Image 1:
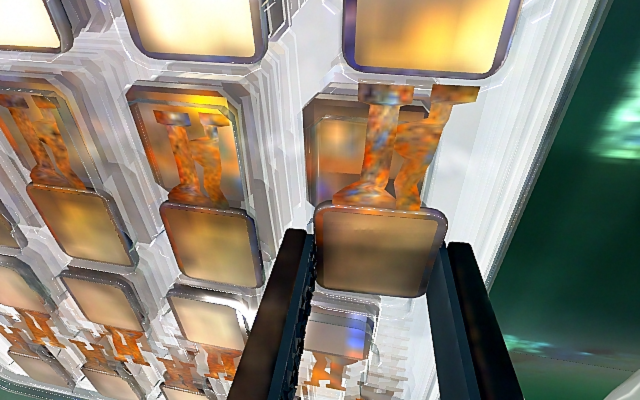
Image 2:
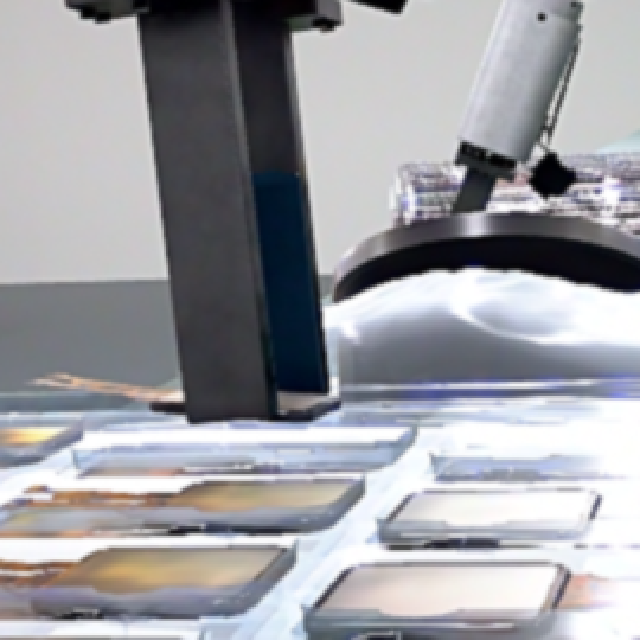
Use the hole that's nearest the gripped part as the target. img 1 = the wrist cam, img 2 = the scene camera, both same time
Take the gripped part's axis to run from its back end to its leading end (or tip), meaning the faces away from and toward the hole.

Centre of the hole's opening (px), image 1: (363, 237)
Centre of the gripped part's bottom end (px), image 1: (374, 250)
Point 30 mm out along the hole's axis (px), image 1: (349, 325)
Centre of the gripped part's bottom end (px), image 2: (247, 409)
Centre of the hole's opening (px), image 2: (245, 434)
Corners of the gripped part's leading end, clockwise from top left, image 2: (141, 412), (193, 395), (346, 407), (307, 425)
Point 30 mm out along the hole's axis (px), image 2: (238, 303)
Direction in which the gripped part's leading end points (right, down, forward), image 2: [-0.04, 1.00, 0.00]
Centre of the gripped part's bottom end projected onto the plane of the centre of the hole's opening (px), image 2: (248, 431)
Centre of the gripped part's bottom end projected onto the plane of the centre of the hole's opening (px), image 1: (376, 238)
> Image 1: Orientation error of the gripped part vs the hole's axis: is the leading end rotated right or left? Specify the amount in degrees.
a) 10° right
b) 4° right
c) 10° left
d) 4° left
d
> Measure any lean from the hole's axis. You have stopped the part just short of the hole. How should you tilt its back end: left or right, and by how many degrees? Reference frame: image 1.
Left, 4°
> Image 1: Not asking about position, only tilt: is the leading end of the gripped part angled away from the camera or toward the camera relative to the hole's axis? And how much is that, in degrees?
Toward, 5°
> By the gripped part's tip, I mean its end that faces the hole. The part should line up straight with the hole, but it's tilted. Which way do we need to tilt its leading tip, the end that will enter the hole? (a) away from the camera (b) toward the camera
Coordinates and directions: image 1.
a
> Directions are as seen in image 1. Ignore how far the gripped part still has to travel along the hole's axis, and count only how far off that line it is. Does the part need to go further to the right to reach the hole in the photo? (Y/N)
N
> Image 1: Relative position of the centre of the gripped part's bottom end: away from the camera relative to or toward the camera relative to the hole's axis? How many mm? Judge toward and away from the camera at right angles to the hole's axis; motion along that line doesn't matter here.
Toward, 0.5 mm
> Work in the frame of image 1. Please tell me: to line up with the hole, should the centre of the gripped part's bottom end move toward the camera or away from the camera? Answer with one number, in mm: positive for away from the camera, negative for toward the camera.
0.5
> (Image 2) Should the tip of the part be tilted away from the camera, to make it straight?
Yes
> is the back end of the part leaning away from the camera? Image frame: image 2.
yes
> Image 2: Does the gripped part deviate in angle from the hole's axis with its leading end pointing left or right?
Left
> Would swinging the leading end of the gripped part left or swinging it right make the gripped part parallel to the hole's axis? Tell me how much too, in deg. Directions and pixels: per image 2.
Right, 6°
